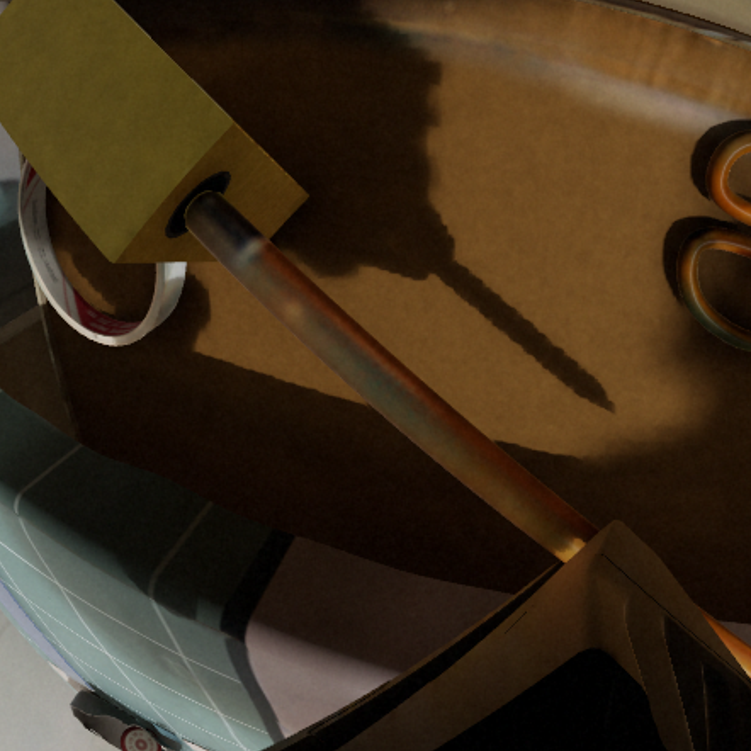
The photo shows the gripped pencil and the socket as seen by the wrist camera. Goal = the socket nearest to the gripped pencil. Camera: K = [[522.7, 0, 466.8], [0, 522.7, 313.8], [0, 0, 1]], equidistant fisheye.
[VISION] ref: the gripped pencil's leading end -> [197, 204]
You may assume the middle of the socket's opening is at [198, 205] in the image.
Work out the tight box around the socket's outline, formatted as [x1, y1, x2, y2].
[169, 175, 226, 234]
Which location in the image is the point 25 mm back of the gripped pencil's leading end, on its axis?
[307, 312]
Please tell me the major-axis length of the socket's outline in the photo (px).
78
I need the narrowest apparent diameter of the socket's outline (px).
24
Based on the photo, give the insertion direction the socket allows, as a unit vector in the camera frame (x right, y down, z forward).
[-0.70, -0.69, -0.19]
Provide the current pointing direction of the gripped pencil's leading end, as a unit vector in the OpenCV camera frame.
[-0.75, -0.67, -0.04]
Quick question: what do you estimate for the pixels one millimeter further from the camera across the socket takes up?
1.9
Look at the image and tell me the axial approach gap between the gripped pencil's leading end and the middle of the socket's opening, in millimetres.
1.5
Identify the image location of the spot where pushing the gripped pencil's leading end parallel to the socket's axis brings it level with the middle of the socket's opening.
[191, 198]
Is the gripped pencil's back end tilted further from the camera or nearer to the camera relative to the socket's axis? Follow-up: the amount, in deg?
9 degrees nearer
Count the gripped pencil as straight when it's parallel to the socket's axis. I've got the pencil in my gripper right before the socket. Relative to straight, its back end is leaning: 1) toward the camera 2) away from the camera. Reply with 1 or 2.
1
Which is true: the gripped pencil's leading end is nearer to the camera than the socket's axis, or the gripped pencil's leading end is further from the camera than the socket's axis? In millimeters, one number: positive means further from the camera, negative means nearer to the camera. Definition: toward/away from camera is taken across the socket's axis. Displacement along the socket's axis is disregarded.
-4.8
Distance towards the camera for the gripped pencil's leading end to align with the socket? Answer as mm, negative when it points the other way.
-4.8
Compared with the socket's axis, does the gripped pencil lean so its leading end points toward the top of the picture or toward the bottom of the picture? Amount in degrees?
1 degree down
